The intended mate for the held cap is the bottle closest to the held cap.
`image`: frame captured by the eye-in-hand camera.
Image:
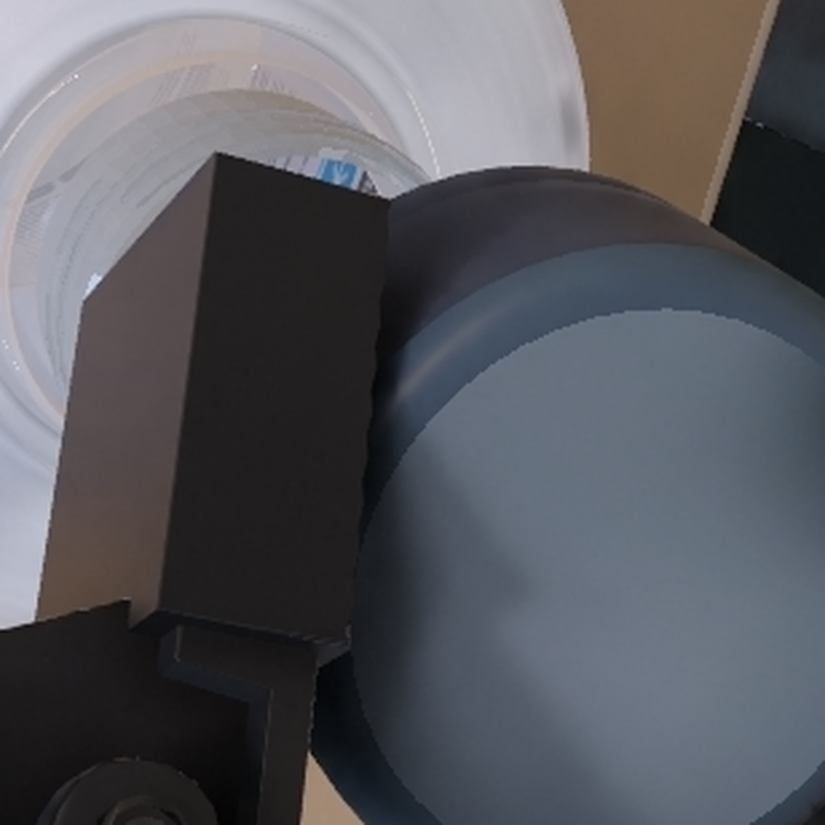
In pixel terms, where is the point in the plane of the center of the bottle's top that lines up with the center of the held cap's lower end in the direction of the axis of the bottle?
(365, 336)

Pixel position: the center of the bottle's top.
(291, 345)

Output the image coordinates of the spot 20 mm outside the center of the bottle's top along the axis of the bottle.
(390, 452)

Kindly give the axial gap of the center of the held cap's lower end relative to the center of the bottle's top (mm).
24.9 mm

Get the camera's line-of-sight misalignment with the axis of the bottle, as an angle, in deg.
21°

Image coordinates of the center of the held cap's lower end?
(506, 471)

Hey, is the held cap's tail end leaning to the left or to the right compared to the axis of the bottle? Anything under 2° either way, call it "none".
none

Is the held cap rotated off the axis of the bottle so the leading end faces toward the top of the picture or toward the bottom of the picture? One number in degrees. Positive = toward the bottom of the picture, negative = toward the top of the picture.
1

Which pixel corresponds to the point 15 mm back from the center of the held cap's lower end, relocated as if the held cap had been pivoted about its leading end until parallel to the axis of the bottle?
(618, 579)
